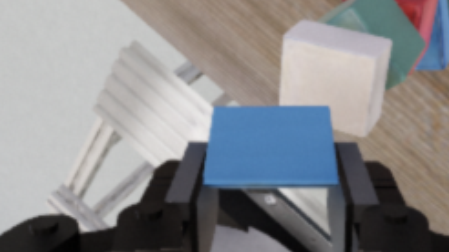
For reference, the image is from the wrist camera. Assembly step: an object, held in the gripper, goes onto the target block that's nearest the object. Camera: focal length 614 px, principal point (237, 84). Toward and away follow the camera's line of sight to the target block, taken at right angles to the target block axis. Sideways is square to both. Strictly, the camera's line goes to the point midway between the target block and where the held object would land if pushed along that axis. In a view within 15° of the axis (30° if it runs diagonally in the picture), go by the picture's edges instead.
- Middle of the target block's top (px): (323, 87)
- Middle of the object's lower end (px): (272, 146)
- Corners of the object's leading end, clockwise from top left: (213, 103), (330, 102), (326, 185), (220, 185)
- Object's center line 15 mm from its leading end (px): (271, 185)
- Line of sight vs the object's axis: 40 degrees
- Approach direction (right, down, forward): [0.49, -0.43, 0.76]
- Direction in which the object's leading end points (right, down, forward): [0.06, -0.56, 0.83]
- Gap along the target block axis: 36.2 mm

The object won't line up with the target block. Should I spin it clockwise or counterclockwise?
Spin it 2° clockwise.

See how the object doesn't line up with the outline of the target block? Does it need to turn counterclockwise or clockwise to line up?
clockwise

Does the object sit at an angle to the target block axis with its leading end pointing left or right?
Left

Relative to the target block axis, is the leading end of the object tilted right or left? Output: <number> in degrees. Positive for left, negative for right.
24
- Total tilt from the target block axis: 26 degrees
